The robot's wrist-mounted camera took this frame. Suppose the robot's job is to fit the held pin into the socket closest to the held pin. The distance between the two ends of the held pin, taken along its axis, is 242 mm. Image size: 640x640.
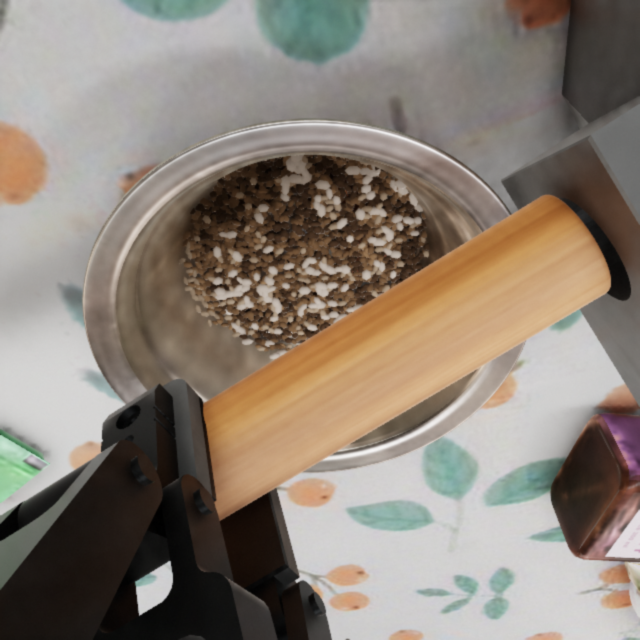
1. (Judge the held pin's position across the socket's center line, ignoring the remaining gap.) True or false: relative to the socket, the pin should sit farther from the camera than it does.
True

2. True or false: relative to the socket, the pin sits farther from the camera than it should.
False

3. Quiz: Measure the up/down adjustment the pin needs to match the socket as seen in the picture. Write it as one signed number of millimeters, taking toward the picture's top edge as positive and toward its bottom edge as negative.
-3.0 mm
